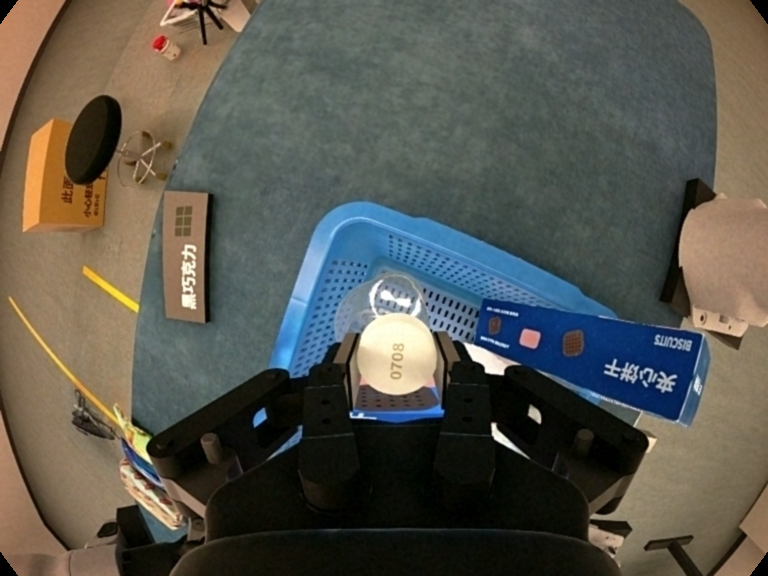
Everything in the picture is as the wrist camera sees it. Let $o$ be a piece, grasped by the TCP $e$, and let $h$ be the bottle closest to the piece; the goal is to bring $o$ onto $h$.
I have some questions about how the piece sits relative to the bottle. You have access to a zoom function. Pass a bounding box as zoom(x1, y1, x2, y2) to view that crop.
zoom(320, 240, 520, 440)
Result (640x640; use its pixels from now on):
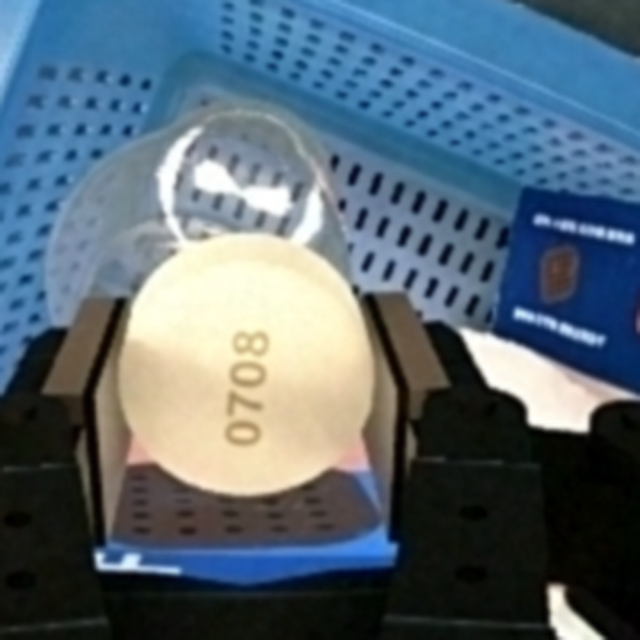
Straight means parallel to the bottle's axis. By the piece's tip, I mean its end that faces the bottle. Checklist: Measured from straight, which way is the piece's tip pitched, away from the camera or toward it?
The tip is pitched 6° toward the camera.
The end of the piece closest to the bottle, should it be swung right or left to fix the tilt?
It should be swung right.
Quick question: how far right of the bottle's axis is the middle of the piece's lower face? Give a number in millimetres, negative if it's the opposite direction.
11.2
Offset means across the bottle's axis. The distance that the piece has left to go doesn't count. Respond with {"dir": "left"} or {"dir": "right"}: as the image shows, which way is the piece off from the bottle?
{"dir": "right"}
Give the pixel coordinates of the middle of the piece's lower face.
[245, 341]
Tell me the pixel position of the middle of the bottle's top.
[173, 330]
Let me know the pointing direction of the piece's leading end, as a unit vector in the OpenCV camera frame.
[0.03, -0.23, 0.97]
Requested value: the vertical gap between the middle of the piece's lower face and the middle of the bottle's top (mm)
5.2 mm
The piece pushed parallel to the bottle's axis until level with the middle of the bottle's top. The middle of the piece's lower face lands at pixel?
[248, 332]
